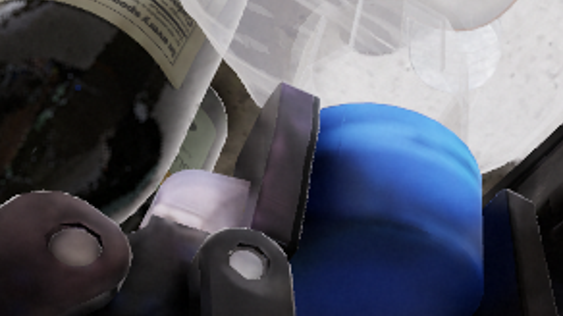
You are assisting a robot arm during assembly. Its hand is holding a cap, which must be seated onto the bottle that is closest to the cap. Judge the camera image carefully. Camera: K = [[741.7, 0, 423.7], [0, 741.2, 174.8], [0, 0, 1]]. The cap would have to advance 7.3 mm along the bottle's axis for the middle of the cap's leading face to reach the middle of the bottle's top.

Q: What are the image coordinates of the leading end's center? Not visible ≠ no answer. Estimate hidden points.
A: [374, 179]
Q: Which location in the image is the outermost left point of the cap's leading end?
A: [265, 165]
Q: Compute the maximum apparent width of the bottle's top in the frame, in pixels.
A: 183
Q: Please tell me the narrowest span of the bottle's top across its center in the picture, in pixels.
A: 152
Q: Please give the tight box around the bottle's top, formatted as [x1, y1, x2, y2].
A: [286, 43, 469, 196]
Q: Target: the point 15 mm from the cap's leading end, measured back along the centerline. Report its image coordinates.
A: [366, 240]
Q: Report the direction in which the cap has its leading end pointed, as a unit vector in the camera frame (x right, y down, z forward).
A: [0.05, -0.74, 0.67]
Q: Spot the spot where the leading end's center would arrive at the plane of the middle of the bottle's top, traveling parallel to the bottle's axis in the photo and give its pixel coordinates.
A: [376, 157]
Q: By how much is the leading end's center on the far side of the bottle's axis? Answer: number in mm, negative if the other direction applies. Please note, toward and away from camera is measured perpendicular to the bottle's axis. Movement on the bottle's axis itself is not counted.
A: 8
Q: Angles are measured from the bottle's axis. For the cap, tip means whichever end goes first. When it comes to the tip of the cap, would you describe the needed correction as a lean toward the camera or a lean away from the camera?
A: Away
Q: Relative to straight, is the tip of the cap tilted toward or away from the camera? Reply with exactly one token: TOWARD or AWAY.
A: TOWARD
